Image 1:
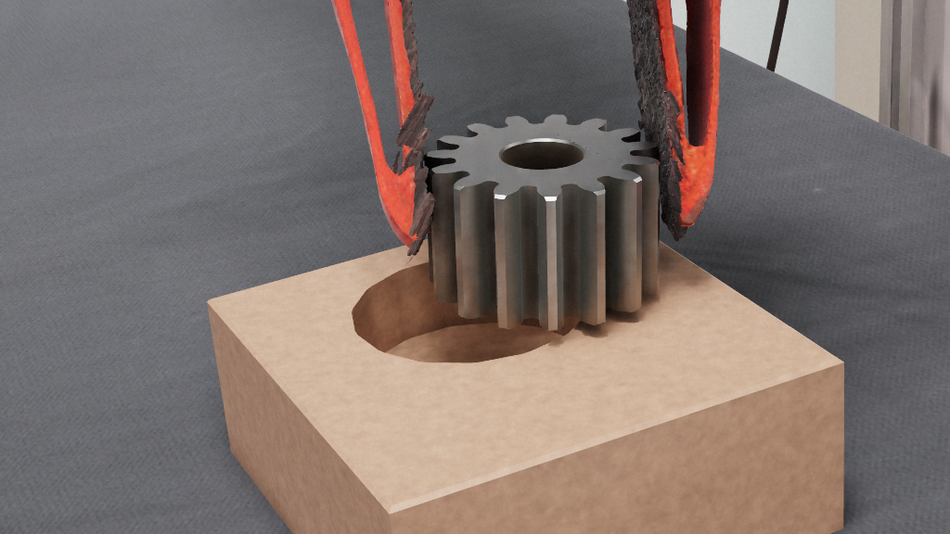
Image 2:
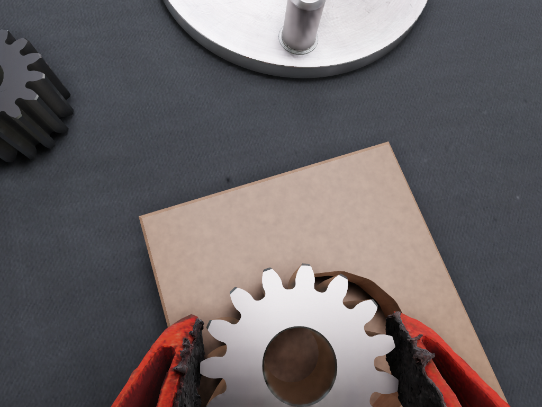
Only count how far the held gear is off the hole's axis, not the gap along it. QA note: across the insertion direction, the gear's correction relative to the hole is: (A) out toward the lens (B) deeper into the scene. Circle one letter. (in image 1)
A
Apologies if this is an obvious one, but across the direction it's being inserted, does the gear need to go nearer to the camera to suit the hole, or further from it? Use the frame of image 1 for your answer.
nearer
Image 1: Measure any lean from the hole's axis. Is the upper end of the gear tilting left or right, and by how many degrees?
Right, 2.9 degrees
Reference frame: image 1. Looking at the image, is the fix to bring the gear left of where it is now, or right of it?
The fix is to bring it left.
